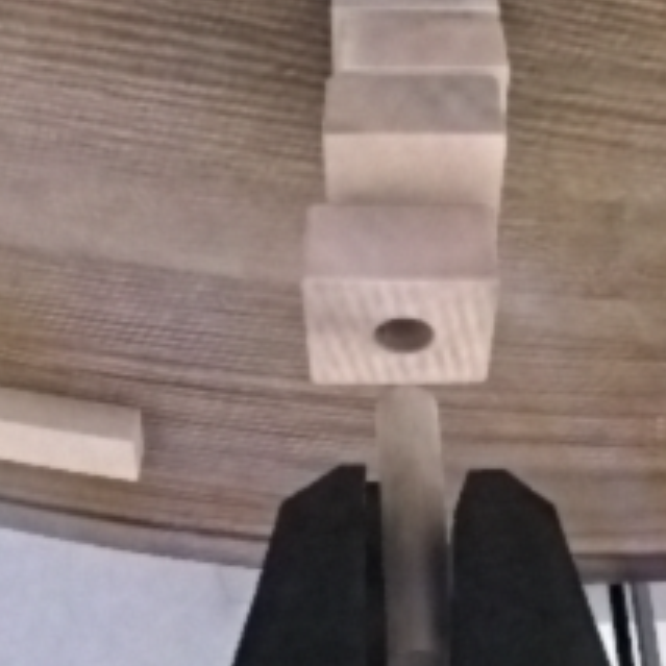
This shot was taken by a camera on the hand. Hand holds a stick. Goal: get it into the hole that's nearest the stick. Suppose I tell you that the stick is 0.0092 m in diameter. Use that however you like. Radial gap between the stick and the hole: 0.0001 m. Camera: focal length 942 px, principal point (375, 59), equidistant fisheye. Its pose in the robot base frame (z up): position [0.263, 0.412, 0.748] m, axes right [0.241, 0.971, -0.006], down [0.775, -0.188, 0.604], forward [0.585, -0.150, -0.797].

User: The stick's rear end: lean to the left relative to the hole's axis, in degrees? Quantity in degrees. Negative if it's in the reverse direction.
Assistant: -1.1

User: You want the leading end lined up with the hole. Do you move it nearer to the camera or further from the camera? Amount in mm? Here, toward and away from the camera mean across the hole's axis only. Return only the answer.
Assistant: Nearer, 0.1 mm

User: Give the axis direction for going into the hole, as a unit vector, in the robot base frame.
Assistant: [0.00, 0.00, -1.00]

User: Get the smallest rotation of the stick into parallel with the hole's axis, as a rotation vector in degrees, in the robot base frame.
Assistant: [4, 15, 0]

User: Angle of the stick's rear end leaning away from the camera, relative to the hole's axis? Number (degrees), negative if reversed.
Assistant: -15.2

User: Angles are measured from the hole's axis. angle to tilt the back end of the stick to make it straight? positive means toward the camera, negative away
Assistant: -15.2°

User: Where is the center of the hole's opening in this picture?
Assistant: (403, 337)

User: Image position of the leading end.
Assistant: (406, 405)

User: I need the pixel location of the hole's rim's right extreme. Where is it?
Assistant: (433, 336)

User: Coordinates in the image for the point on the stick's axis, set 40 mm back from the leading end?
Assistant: (416, 619)

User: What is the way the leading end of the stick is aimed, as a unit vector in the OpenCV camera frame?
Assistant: [0.00, -0.37, 0.93]

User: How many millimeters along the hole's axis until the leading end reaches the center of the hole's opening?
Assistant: 13.1 mm

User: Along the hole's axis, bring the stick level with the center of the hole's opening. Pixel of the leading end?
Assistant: (405, 337)

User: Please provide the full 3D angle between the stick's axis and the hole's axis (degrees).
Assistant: 15.3 deg
